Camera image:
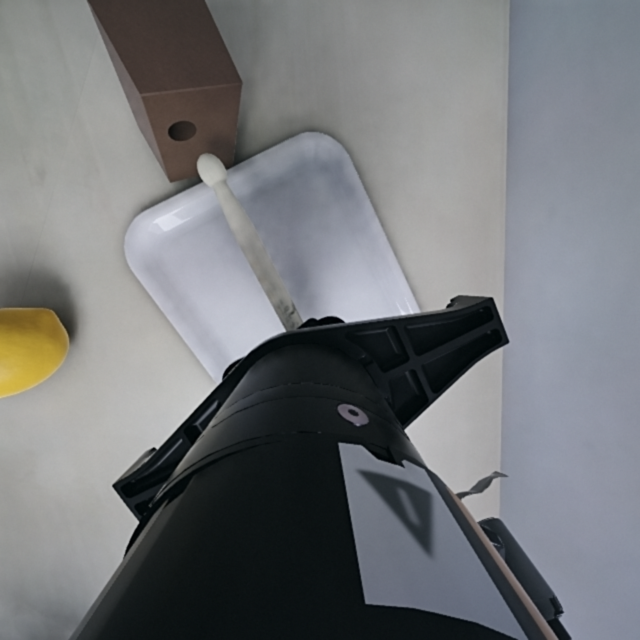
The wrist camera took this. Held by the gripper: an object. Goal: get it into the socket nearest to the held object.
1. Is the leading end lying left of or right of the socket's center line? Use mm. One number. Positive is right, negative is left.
4.4

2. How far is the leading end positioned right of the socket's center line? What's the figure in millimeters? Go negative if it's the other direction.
4.4

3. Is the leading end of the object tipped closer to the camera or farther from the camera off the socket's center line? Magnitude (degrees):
closer, 4°

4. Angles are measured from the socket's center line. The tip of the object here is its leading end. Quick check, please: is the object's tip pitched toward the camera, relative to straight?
Yes
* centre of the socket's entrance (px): [182, 131]
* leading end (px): [203, 155]
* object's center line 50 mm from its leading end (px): [247, 237]
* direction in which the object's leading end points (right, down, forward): [-0.42, -0.86, -0.27]
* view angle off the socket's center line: 57°
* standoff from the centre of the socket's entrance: 14.9 mm
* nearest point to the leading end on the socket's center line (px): [196, 158]
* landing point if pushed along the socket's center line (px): [189, 128]
